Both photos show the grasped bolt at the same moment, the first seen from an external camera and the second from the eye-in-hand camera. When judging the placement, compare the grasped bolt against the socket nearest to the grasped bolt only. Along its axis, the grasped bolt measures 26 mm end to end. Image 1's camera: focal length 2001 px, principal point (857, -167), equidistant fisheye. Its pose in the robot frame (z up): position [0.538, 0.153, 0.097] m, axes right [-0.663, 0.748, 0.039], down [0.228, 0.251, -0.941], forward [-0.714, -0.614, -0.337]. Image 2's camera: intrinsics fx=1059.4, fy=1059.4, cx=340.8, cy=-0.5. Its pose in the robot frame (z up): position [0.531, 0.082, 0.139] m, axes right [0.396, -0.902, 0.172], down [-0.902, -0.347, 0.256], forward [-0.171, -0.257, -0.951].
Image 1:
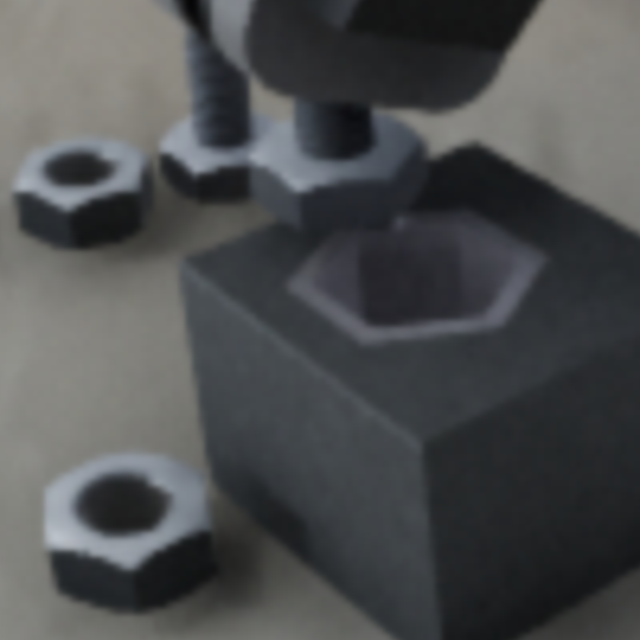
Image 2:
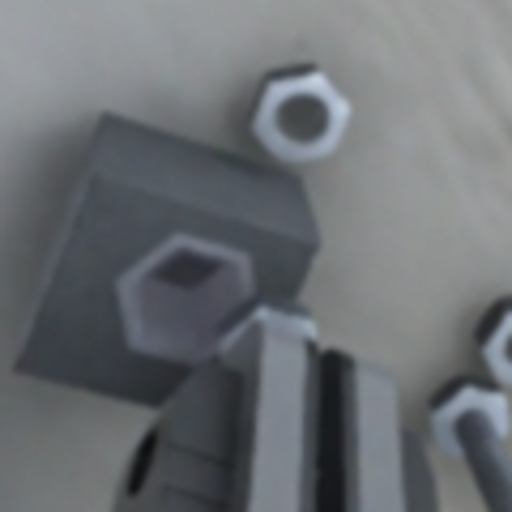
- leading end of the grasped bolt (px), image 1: (341, 193)
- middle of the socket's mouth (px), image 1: (417, 272)
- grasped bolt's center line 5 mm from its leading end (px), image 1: (335, 134)
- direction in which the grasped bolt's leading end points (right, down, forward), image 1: [-0.02, 0.95, 0.32]
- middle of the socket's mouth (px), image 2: (188, 301)
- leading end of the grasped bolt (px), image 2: (264, 336)
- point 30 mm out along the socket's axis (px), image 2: (199, 465)
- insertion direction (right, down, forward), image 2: [-0.17, -0.26, 0.95]
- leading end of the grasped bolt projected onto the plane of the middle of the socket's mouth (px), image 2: (263, 329)
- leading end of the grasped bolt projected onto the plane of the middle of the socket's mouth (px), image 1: (343, 213)
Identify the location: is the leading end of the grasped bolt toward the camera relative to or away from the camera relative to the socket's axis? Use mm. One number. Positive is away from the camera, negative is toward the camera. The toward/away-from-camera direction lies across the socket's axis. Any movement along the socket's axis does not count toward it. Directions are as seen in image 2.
+5.6
